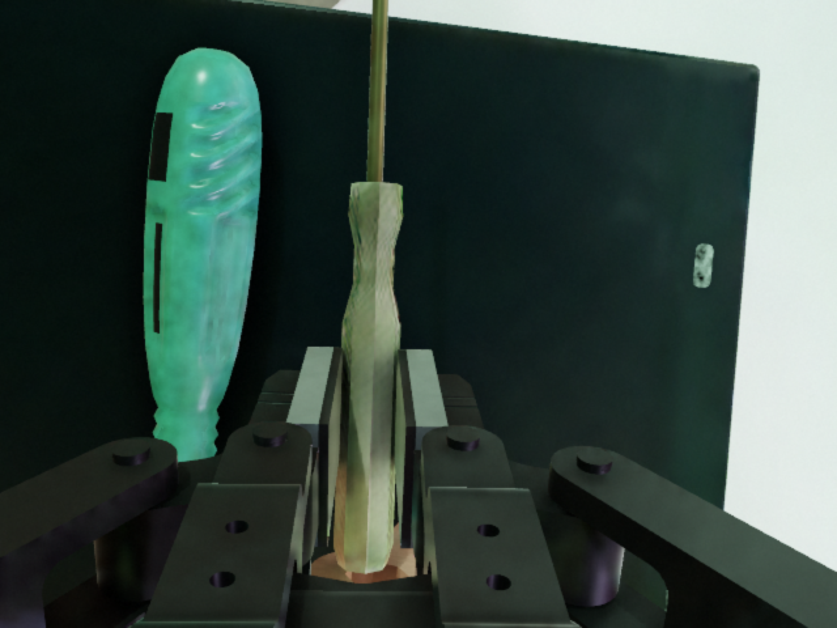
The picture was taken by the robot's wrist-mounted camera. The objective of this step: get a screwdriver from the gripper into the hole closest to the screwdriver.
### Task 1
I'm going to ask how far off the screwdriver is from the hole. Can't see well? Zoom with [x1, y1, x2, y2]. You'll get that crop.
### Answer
[150, 298, 480, 628]
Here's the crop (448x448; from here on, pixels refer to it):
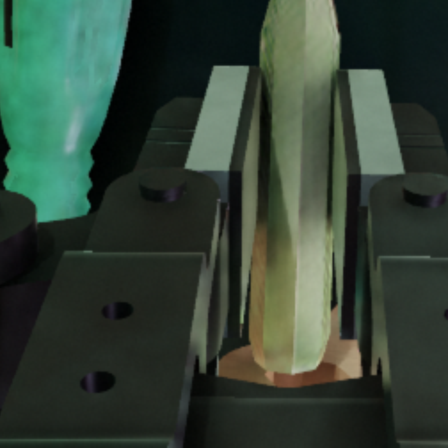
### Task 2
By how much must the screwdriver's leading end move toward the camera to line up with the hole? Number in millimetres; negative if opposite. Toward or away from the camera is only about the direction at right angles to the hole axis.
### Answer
0.2
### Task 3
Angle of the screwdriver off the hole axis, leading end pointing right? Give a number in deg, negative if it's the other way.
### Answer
4
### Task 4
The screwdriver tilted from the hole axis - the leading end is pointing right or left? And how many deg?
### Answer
right, 4°
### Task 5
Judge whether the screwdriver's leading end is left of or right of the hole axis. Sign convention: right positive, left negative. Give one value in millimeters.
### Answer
-3.2
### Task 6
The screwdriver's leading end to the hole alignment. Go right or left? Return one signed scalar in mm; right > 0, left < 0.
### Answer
3.2
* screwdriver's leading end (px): (288, 360)
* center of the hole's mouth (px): (308, 376)
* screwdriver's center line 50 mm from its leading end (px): (298, 22)
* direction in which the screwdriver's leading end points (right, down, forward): [-0.03, 1.00, 0.06]
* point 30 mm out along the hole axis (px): (330, 178)
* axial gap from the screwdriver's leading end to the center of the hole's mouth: 2.1 mm
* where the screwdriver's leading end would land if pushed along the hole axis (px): (287, 374)
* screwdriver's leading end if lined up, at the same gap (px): (310, 363)
